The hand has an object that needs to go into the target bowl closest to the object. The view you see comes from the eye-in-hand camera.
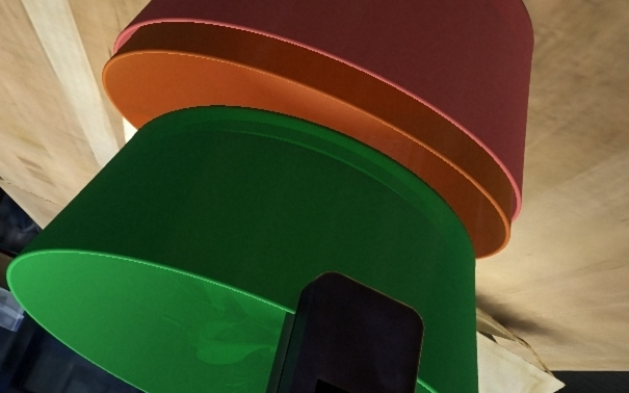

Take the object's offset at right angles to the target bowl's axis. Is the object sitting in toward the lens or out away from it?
in

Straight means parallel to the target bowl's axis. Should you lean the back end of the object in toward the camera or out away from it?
away

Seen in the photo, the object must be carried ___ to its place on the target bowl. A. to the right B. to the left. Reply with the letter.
B
